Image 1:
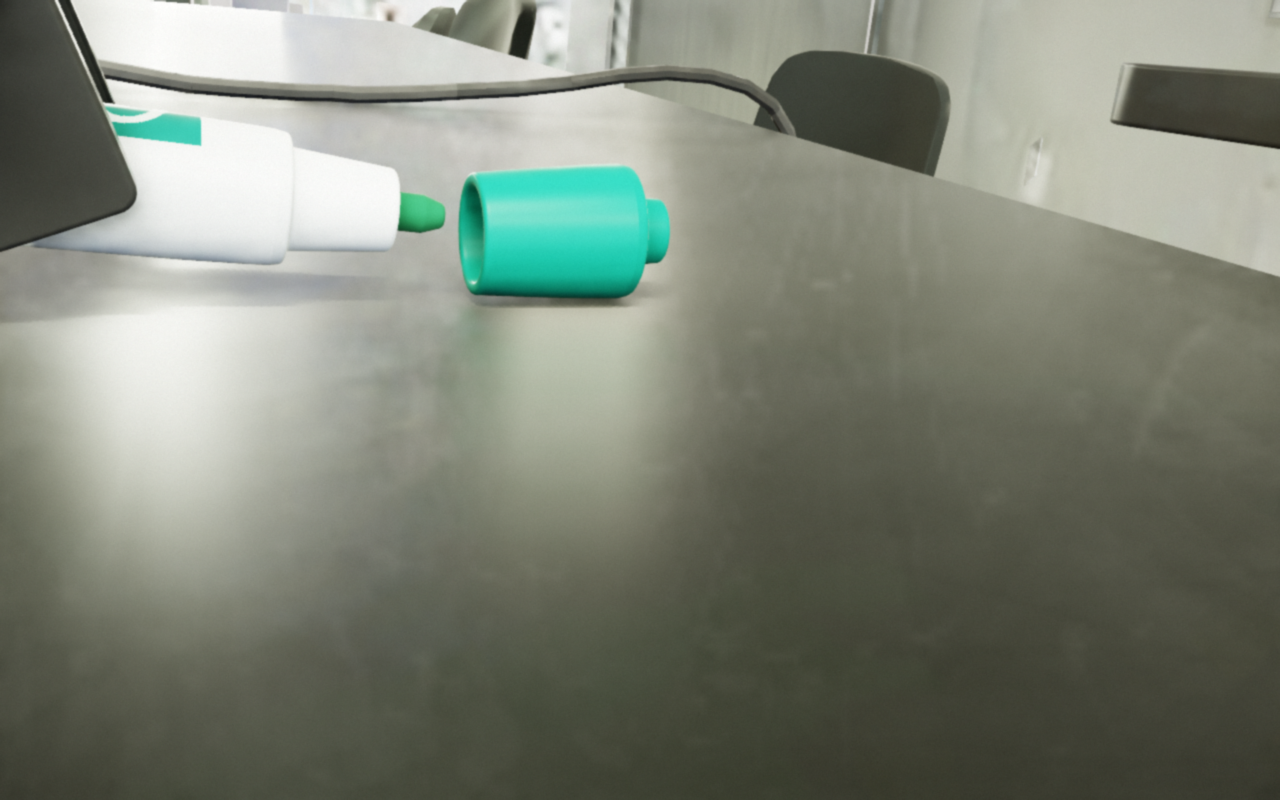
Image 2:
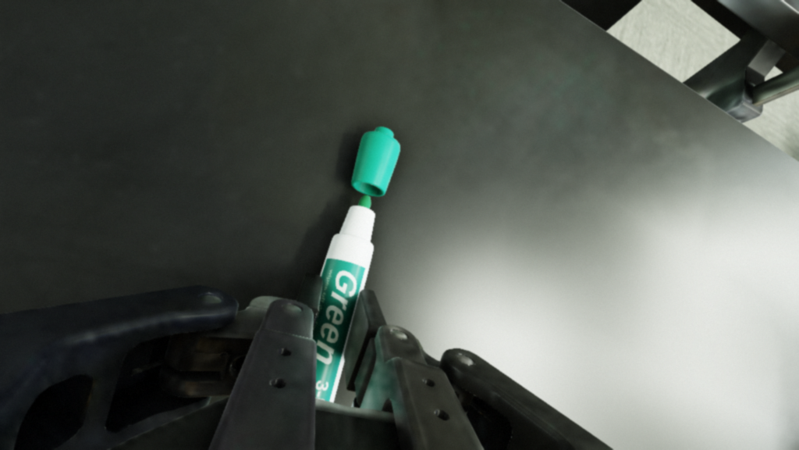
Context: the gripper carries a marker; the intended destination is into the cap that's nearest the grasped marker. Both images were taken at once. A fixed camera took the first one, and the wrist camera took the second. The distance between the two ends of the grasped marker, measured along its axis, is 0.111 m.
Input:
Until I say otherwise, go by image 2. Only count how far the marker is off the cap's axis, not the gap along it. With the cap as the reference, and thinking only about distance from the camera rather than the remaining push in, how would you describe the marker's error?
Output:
Closer to the camera than the target
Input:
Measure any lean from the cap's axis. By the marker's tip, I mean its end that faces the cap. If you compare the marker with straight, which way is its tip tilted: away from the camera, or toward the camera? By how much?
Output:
Away from the camera, 5 degrees
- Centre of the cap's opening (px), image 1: (471, 234)
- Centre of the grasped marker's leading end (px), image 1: (443, 216)
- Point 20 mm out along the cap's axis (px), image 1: (322, 231)
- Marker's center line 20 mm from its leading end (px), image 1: (291, 199)
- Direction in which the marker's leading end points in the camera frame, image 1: [0.91, 0.04, 0.41]
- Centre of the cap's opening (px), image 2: (368, 189)
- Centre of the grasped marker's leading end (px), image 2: (366, 196)
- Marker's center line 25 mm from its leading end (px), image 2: (351, 250)
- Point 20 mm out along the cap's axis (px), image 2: (355, 231)
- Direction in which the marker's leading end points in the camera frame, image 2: [0.22, -0.91, 0.34]
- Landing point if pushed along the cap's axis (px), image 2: (369, 187)
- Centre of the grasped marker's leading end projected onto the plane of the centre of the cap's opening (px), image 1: (472, 216)
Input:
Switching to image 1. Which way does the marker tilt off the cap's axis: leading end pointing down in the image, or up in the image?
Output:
Down
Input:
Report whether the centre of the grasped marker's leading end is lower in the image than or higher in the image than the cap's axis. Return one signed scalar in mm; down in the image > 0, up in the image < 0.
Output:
-2
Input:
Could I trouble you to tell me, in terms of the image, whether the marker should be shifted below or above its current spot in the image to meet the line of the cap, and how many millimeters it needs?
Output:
Below, 2 mm
